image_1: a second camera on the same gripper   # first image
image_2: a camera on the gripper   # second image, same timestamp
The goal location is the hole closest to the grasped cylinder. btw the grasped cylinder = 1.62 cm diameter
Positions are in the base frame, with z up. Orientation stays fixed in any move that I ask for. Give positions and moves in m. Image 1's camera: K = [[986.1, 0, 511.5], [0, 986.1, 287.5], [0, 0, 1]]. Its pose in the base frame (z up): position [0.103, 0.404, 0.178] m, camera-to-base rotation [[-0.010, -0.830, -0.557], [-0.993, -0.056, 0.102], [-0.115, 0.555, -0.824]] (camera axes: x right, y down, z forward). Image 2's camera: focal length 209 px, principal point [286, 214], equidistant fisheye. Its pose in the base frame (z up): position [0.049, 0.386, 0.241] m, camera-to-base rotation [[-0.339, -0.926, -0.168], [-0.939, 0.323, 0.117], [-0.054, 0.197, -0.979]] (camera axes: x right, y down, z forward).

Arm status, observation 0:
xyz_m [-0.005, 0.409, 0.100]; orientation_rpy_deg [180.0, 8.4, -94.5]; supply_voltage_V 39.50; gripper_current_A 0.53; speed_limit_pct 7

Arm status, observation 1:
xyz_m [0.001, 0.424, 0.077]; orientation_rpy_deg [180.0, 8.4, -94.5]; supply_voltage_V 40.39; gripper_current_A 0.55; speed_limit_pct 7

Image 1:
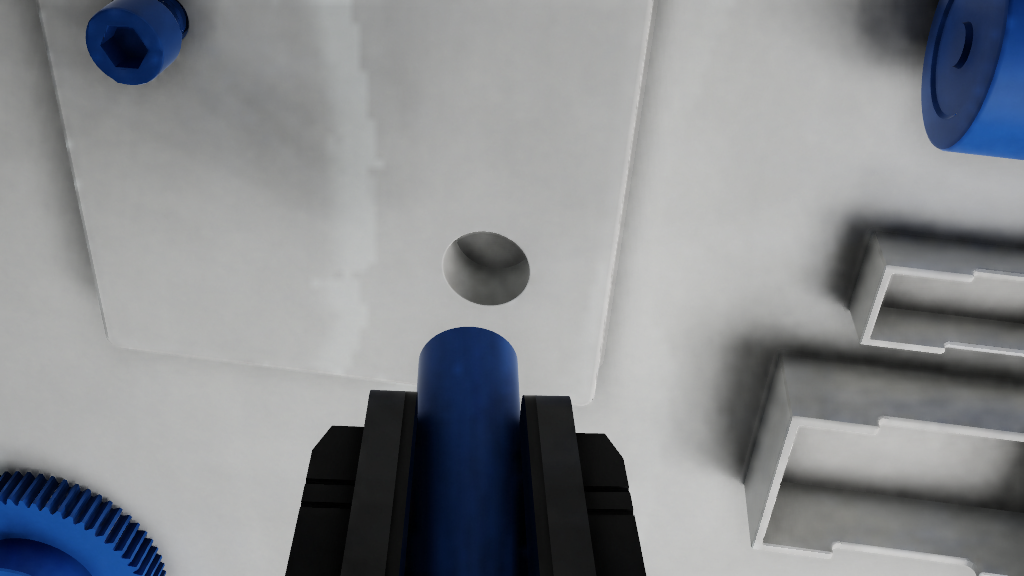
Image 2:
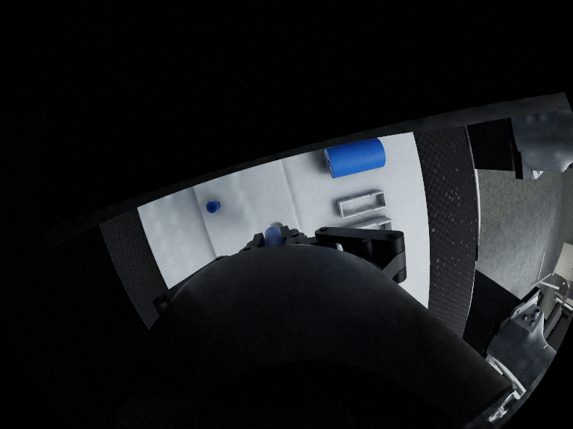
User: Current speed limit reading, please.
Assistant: 7%

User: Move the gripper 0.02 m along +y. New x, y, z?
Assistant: [0.001, 0.444, 0.077]

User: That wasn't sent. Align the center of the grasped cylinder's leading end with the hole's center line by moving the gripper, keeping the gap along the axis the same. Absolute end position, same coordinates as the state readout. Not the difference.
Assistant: [-0.002, 0.426, 0.077]
